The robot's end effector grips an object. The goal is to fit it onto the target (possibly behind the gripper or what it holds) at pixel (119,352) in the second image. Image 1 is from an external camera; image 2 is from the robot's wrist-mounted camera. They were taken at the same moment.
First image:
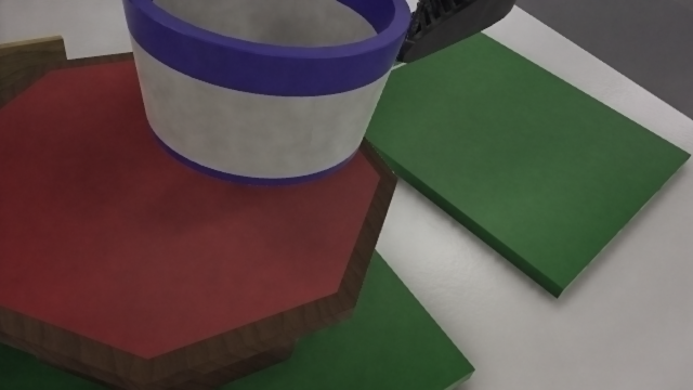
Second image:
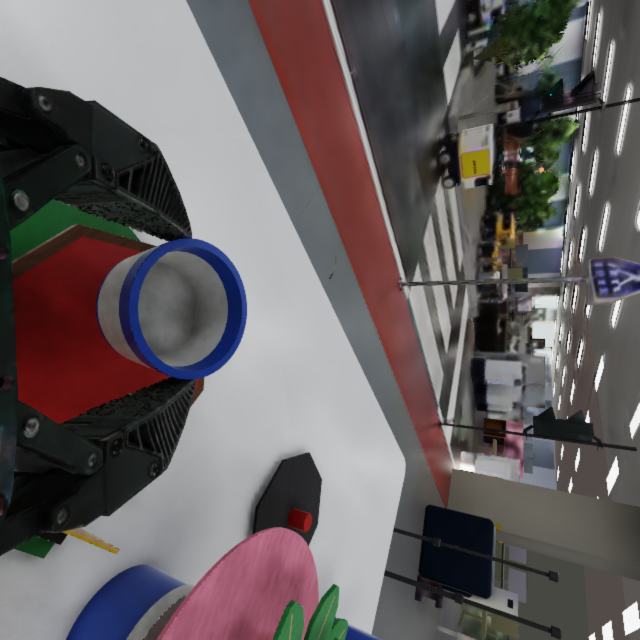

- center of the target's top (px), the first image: (175, 167)
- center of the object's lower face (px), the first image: (258, 118)
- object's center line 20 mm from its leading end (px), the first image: (264, 53)
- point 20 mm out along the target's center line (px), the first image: (173, 117)
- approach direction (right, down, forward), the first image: [-0.17, 0.70, 0.69]
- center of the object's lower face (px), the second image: (152, 308)
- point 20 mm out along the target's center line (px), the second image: (141, 354)
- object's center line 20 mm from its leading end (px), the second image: (174, 309)
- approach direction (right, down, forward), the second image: [-0.87, -0.02, 0.49]
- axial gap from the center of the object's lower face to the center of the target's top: 28 mm
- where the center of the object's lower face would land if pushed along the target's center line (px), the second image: (120, 308)
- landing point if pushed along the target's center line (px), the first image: (252, 189)
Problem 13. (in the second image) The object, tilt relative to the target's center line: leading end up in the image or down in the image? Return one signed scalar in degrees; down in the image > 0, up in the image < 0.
0
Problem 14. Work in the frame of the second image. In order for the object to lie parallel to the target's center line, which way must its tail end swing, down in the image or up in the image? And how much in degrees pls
0°
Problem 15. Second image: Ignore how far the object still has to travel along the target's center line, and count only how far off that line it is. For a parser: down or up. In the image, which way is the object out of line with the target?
up
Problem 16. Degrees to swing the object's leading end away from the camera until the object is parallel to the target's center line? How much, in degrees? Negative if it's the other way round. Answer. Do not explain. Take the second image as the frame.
-4
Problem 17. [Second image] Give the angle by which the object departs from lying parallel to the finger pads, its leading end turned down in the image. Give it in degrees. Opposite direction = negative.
-1
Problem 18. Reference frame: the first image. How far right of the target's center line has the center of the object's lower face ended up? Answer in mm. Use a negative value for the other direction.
24
